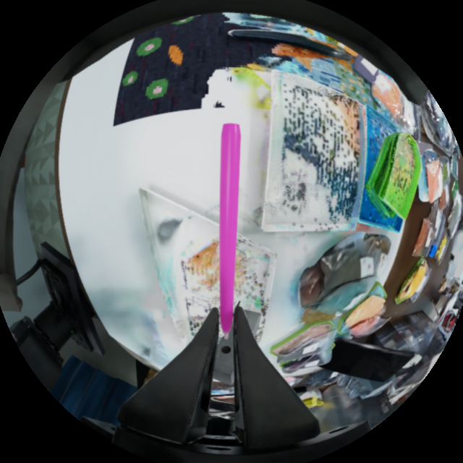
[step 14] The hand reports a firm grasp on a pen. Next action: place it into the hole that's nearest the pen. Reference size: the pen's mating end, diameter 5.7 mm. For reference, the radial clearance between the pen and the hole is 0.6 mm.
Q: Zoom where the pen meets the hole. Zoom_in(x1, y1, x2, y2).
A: zoom_in(180, 280, 280, 380)
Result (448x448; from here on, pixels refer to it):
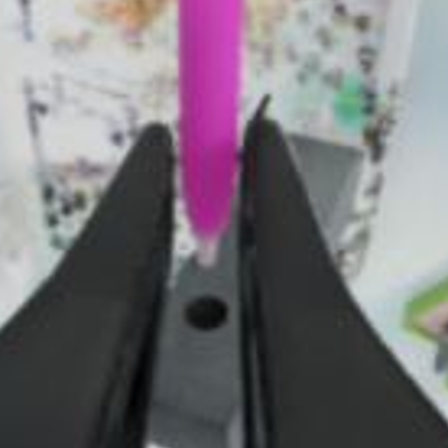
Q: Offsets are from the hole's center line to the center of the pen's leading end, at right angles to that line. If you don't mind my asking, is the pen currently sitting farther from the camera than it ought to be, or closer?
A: farther
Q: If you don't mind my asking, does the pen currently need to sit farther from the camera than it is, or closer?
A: closer
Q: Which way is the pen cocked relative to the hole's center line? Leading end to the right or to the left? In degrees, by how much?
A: Left, 2°
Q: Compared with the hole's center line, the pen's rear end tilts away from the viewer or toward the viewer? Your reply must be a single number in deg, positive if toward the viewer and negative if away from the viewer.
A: +6
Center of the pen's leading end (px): [206, 258]
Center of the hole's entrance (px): [206, 313]
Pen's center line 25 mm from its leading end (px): [207, 165]
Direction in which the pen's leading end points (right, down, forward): [-0.03, 0.92, 0.39]
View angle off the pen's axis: 31°
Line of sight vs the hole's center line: 33°
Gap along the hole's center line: 9.7 mm
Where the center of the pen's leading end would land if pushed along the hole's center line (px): [208, 292]
